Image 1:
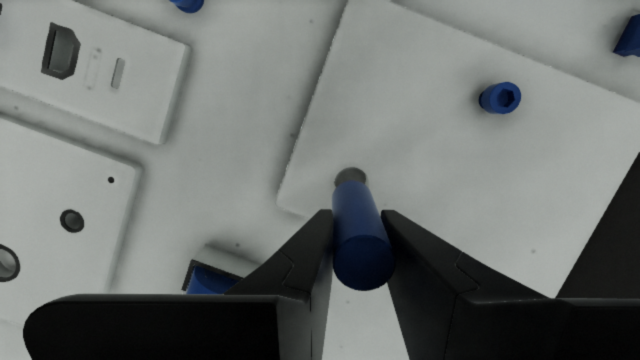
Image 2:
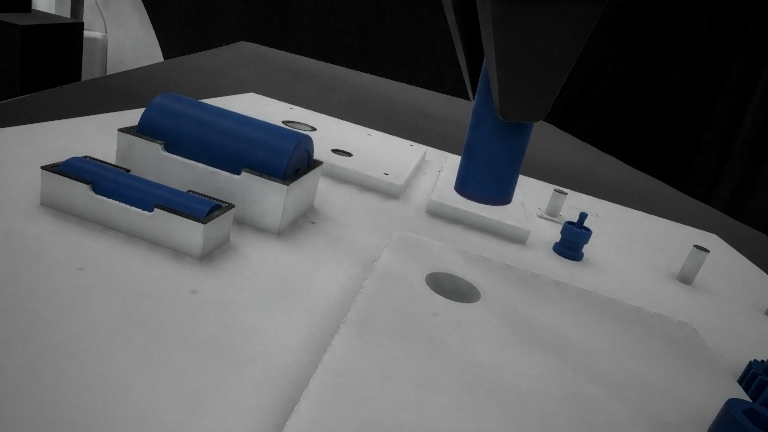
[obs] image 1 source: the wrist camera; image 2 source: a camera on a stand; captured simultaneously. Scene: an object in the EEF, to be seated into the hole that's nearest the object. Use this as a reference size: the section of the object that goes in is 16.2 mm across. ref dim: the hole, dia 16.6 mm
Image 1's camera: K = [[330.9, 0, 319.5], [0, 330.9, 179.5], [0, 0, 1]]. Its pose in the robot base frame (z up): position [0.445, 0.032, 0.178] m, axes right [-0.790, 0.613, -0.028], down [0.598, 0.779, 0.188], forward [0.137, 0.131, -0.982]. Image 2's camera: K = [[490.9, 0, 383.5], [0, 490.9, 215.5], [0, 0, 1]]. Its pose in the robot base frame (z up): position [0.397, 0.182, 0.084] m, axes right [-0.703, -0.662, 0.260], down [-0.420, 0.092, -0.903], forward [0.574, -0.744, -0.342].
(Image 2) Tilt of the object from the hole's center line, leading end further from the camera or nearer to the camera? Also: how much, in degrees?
further, 2°

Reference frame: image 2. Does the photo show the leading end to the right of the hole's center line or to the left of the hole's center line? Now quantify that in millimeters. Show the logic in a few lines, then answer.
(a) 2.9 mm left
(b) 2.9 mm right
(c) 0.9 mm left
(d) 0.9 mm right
Leading end at (482, 195), hole at (453, 286)
Gap along the axis ≈ 28.2 mm
Pushed straight in, it lands at (450, 283)
Its miss has a component of 3.2 px to the left
Scale that way ≈ 3.46 px/mm
Offset = 3.2 / 3.46 = 0.9 mm
=> c
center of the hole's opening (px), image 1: (351, 184)
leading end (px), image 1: (351, 199)
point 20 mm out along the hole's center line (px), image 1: (354, 194)
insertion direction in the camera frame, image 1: [0.03, -0.19, 0.98]
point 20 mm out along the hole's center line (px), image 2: (475, 225)
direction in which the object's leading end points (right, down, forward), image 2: [-0.18, 0.92, 0.36]
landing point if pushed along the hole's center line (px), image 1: (347, 185)

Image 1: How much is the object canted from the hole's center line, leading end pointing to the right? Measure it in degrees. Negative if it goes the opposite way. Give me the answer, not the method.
0
